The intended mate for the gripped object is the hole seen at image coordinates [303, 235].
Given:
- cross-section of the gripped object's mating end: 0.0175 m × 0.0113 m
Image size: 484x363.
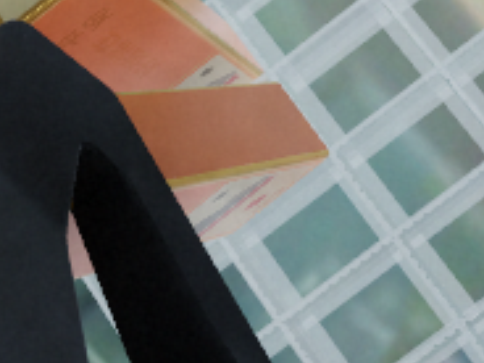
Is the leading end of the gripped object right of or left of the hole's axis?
left

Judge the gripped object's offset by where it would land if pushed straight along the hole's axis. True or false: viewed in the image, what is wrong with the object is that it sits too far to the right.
False

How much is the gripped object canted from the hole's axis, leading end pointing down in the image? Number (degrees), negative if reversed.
-10

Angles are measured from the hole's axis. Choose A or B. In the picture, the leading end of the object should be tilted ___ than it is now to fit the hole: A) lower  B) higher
A

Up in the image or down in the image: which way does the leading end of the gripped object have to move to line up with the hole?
down

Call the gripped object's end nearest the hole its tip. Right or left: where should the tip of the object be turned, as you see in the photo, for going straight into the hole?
left
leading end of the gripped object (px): (254, 157)
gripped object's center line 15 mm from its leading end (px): (204, 166)
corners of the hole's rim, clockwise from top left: (223, 235), (328, 155), (387, 234), (279, 316)
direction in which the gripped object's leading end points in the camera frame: [0.50, 0.11, 0.86]
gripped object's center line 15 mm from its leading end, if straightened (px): (225, 142)
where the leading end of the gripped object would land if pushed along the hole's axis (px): (292, 179)
